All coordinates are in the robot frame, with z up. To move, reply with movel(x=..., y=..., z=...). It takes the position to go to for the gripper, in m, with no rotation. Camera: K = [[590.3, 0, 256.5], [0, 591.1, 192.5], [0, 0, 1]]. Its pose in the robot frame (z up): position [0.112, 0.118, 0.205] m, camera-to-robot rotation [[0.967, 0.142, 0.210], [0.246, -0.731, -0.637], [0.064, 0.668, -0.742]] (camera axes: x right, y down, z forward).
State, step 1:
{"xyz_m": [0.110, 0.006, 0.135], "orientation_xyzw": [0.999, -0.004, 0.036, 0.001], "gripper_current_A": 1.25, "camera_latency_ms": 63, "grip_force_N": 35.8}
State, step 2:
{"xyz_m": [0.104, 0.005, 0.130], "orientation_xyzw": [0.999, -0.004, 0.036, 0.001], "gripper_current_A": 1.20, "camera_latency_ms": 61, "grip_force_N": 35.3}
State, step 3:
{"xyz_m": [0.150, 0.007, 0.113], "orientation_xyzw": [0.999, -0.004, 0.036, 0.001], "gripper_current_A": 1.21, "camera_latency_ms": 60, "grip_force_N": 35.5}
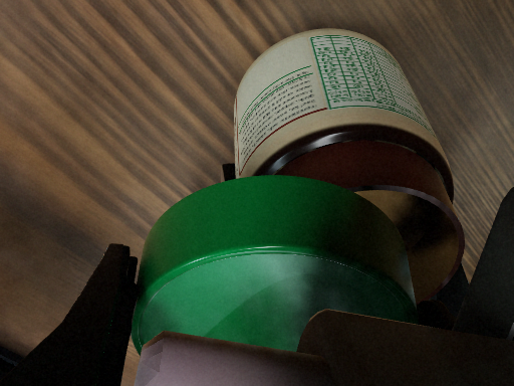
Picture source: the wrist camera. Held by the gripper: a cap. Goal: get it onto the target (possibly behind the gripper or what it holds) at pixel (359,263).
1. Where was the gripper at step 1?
[0.110, 0.006, 0.135]

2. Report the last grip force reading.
35.5 N

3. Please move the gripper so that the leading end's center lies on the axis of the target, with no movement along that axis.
movel(x=0.177, y=0.004, z=0.113)
